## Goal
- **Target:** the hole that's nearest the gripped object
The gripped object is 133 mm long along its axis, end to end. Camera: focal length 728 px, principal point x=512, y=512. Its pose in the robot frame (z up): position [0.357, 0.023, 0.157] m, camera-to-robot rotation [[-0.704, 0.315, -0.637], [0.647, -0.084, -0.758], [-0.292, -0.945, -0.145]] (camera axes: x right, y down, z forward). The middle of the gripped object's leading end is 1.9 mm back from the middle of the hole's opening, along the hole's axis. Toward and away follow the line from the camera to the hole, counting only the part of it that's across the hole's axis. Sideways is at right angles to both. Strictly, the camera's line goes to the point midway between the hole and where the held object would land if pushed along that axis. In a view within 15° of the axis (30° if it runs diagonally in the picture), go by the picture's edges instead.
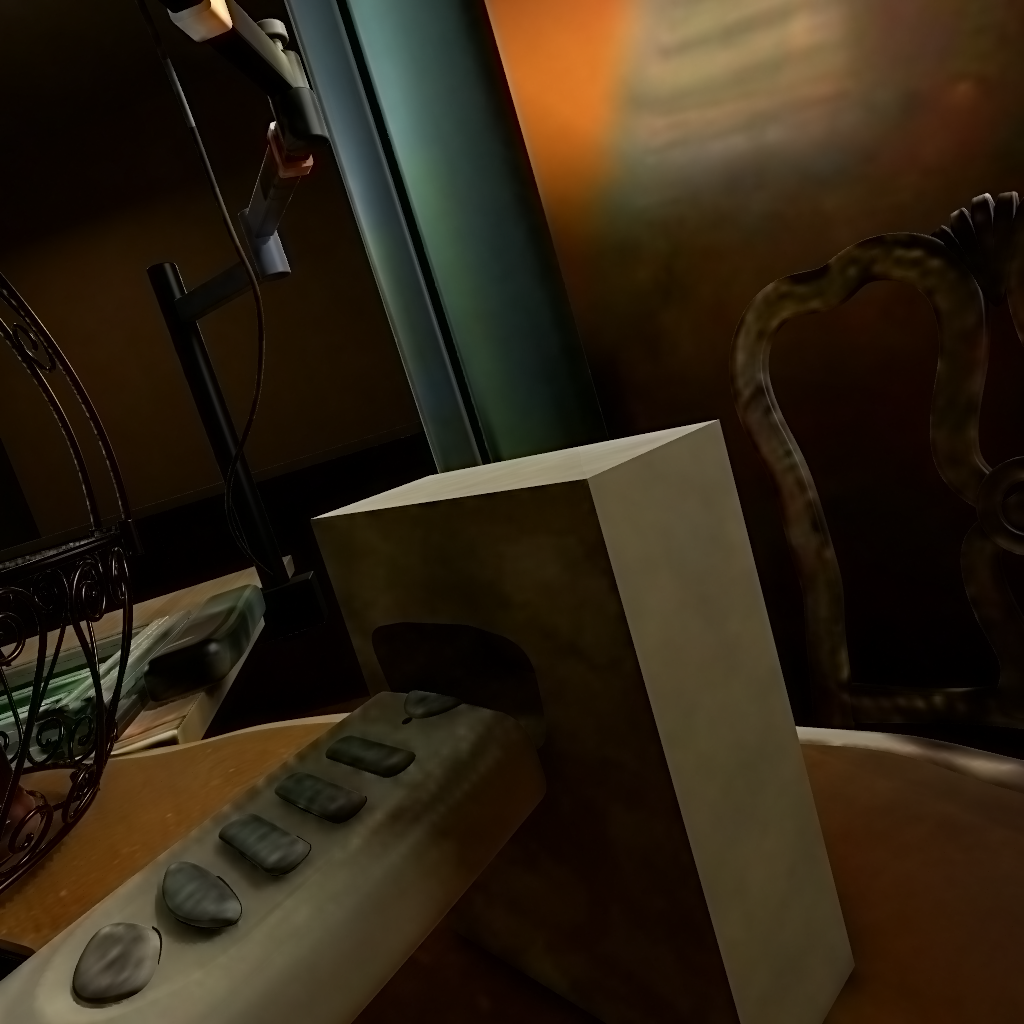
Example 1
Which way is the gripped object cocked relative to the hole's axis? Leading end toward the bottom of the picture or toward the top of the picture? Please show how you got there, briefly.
Leading end at x=460, y=736
50 mm back along its center line: x=235, y=946
If it were straight, that would be at x=213, y=904
The difference has a component of 48.0 px toward the bottom of the picture
At about 6.84 px/mm, that's 48.0 / 6.84 = 7.0 mm
Its back end leans asin(7.0 / 50) = 8° that way, so its leading end points toward the top of the picture
=> up
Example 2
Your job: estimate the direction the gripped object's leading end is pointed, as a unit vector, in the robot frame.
[-0.99, -0.02, 0.14]
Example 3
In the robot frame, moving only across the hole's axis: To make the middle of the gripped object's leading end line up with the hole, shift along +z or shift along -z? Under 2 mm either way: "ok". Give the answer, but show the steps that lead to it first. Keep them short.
Move toward the bottom of the picture ≈ -9.4 mm, along [0.00, 0.42, -0.91]
Move to the far side ≈ -4.0 mm, along [0.00, -0.91, -0.42]
z: -9.4 × -0.91 + -4.0 × -0.42 = 10.2 mm
=> +z
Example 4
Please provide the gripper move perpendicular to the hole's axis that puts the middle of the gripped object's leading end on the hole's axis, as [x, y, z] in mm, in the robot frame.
[0.0, -0.3, 10.2]
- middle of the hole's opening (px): x=451, y=683
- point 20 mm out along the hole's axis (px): x=365, y=736
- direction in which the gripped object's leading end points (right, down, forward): [0.64, -0.45, 0.63]
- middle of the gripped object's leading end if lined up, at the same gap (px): x=443, y=688
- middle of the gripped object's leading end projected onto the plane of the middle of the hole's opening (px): x=467, y=731
